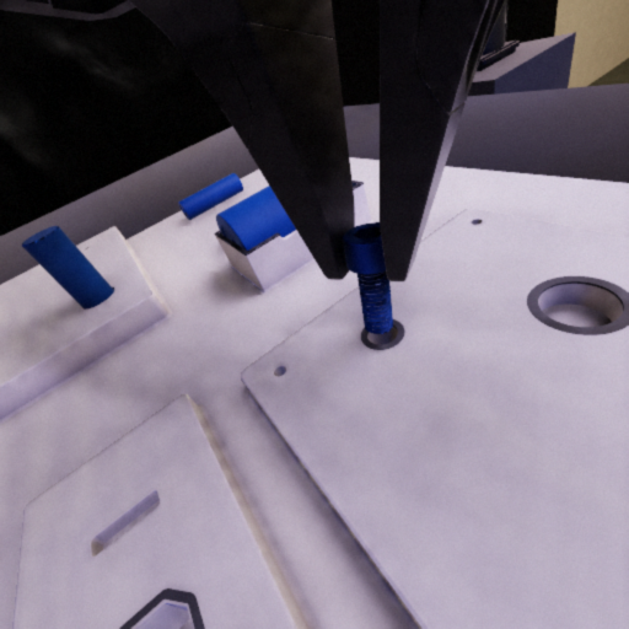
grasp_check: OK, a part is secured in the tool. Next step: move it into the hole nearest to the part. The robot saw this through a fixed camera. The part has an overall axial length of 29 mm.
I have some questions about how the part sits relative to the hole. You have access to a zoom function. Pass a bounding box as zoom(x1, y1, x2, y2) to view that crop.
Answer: zoom(300, 210, 460, 370)
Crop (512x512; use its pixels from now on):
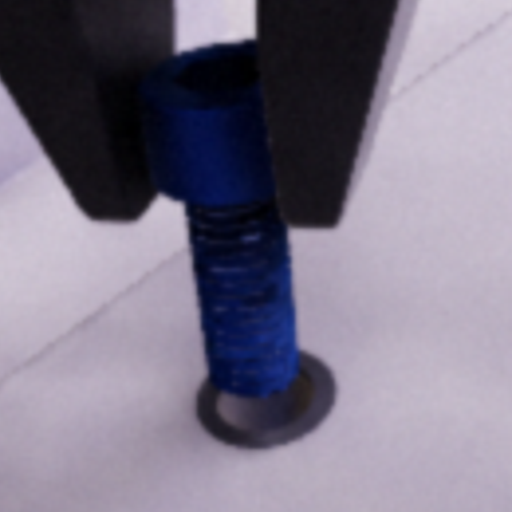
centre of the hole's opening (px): [264, 395]
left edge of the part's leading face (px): [207, 379]
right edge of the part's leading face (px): [299, 365]
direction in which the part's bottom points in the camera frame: [0.20, 0.80, 0.56]
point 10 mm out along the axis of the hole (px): [244, 314]
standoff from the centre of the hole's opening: 2.9 mm
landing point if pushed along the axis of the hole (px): [259, 395]
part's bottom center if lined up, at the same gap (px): [259, 373]

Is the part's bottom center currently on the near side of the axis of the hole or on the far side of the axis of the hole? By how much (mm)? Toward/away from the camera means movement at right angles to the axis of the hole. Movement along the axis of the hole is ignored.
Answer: far side, 0.2 mm

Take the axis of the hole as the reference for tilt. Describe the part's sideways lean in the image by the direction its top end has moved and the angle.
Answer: Right, 6°

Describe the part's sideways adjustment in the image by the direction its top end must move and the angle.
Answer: Left, 6°
